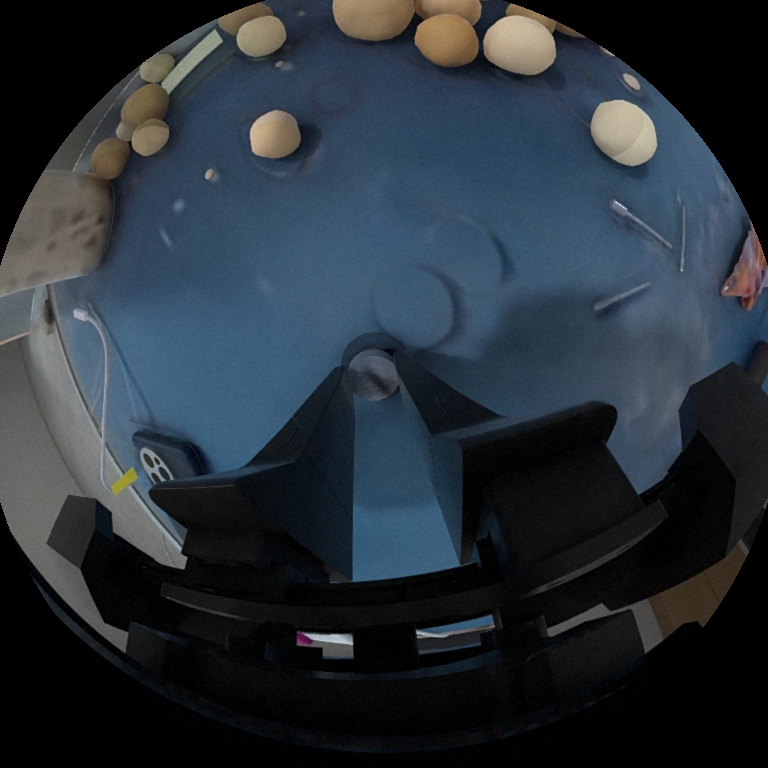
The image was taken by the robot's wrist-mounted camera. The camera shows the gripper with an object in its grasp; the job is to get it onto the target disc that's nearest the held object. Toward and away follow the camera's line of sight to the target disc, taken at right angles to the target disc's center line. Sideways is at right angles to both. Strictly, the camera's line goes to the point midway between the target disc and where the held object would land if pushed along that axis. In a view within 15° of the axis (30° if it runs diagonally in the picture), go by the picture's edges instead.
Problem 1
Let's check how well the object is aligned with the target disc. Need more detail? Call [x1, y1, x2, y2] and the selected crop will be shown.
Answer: [310, 300, 460, 450]
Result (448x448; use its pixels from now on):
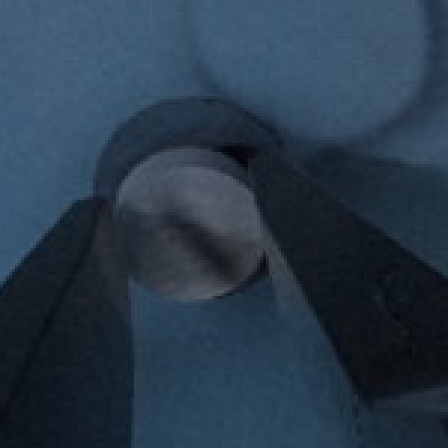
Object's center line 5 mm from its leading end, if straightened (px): (181, 227)

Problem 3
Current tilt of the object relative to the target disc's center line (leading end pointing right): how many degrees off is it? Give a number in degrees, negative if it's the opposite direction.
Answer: -16

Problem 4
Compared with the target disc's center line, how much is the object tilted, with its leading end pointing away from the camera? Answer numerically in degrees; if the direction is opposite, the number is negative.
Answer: -3

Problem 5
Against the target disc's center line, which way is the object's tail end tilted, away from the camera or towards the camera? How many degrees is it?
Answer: 3 deg away
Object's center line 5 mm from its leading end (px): (189, 233)
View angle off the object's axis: 29 deg
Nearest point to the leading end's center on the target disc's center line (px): (185, 215)
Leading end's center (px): (188, 215)
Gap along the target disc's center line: 5.7 mm
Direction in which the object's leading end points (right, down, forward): [-0.06, -0.52, 0.85]
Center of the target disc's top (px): (193, 202)
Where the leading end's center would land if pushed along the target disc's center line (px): (196, 202)
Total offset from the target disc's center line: 0.4 mm
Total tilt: 16 deg
